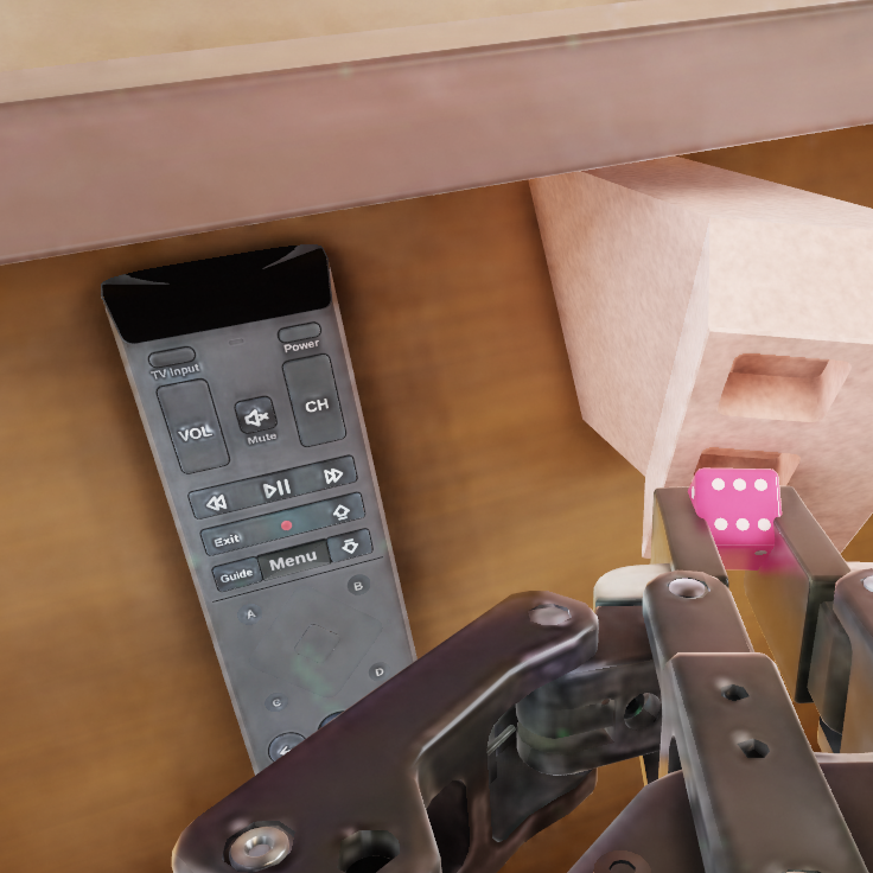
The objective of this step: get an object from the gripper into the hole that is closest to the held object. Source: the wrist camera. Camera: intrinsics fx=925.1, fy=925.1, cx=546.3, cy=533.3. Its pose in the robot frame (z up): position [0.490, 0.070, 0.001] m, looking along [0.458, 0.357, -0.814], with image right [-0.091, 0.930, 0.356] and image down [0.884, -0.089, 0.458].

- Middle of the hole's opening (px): [742, 473]
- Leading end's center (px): [728, 482]
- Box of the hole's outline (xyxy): [687, 446, 803, 499]
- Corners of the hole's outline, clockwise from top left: [703, 446], [803, 454], [778, 499], [687, 491]
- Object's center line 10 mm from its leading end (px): [732, 536]
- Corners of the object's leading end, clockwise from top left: [695, 464], [779, 465], [759, 498], [681, 497]
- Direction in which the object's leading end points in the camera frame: [0.00, -0.94, 0.35]
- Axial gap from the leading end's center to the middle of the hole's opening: 5.8 mm
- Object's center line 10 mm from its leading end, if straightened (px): [728, 534]
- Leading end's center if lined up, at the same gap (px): [742, 502]
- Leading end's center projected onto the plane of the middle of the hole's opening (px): [728, 452]
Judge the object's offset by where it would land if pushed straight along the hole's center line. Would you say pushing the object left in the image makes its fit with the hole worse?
Yes
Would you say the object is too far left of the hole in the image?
Yes
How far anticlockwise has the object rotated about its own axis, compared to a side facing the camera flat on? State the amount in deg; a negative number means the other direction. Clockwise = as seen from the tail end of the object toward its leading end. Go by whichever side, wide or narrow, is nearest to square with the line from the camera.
-14.0
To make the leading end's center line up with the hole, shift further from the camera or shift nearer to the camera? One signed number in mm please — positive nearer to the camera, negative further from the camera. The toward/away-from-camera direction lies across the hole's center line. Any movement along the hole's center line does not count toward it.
-7.9
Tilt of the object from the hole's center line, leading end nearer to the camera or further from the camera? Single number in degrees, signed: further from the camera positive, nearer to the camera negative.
-4.3
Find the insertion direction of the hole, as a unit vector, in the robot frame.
[-0.62, 0.30, -0.72]
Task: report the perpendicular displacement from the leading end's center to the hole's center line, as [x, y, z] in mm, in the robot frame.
[5.5, 5.6, -2.4]
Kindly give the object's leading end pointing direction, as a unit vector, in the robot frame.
[-0.66, 0.21, -0.72]
